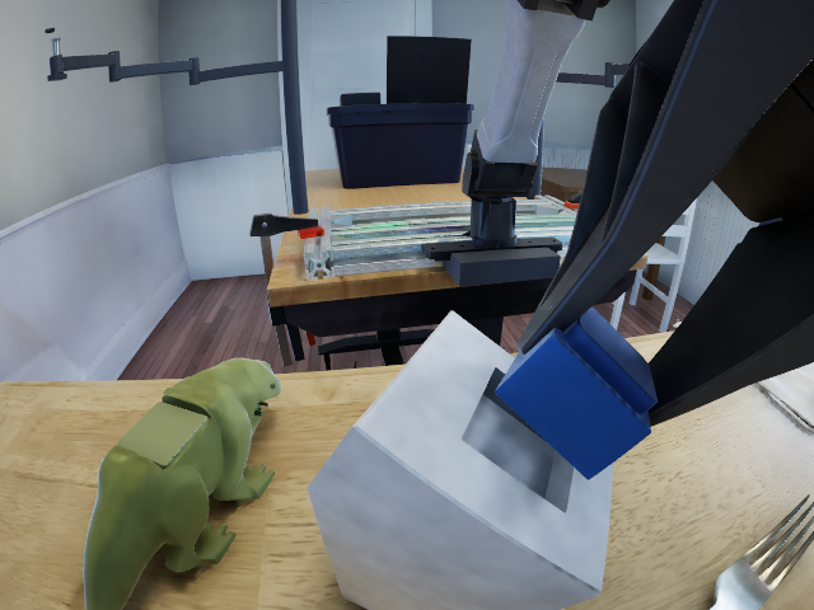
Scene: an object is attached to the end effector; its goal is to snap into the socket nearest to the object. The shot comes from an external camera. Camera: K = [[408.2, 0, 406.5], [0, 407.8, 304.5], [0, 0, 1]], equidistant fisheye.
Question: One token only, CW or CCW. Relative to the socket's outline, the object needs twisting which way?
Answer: CCW

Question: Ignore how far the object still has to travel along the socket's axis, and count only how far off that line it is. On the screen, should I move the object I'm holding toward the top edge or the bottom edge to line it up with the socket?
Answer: bottom

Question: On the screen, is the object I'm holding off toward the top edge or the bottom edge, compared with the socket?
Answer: top

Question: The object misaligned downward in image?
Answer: No

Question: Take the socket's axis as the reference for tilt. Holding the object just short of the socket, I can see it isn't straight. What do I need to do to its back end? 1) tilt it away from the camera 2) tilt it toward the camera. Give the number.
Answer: 2

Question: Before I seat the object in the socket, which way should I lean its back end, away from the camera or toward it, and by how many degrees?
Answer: Toward the camera, by 6 degrees.

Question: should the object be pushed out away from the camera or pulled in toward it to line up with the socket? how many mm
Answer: pulled in toward the camera, 5.4 mm

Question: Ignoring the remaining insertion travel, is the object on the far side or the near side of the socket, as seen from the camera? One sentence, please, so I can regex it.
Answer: It is on the far side.

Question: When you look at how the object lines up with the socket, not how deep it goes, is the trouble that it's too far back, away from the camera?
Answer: Yes
